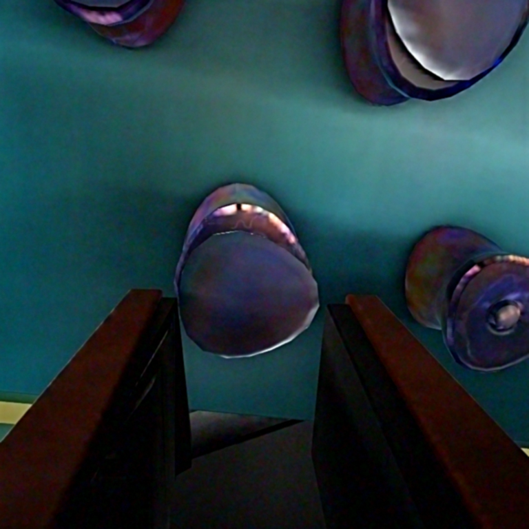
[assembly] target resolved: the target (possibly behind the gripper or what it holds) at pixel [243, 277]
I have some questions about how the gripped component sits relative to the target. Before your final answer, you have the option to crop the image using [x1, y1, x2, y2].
[140, 140, 380, 380]
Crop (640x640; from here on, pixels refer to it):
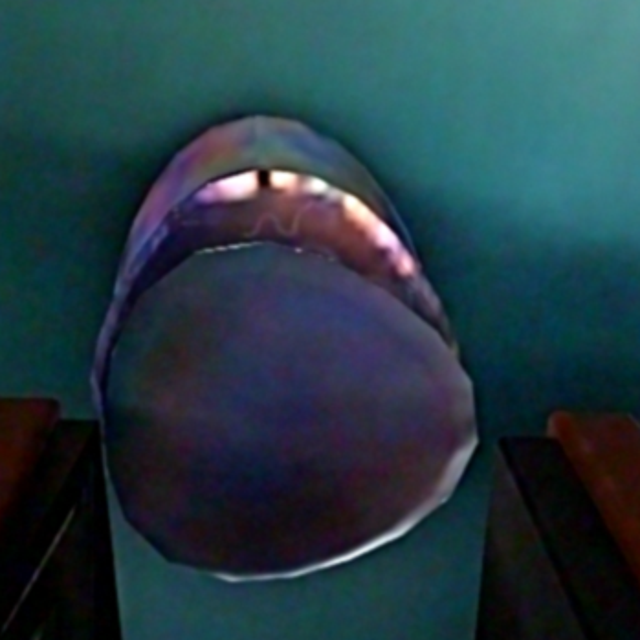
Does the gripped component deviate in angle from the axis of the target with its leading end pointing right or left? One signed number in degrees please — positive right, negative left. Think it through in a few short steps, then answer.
Leading end at (281, 416)
10 mm back along its center line: (283, 517)
If it were straight, that would be at (289, 501)
The difference has a component of 6.5 px left
At about 21.73 px/mm, that's 6.5 / 21.73 = 0.3 mm
Its rear end leans asin(0.3 / 10) = 2° that way, so its leading end points right
Final answer: 2
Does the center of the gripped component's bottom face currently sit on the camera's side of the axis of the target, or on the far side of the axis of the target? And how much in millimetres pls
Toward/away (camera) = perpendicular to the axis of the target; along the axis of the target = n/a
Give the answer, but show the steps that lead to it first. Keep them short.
Leading end at (281, 416), target at (275, 367)
Gap along the axis ≈ 9.3 mm
Pushed straight on, it lands at (276, 357)
Its miss has a component of 10.0 px towards the camera
Scale that way ≈ 15.25 px/mm
Offset = 10.0 / 15.25 = 0.7 mm
Final answer: 0.7 mm to the camera's side
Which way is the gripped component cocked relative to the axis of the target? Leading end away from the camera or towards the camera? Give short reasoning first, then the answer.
If it were straight, the gripped component would be seen about 23° from end-on
It's seen about 28° from end-on
Its rear end leans 28 - 23 = 5° away from the camera, so its leading end points towards the camera
Final answer: towards
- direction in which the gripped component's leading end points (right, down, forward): [-0.05, -0.40, 0.91]
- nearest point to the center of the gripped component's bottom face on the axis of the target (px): (281, 427)
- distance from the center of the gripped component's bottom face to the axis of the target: 0.7 mm
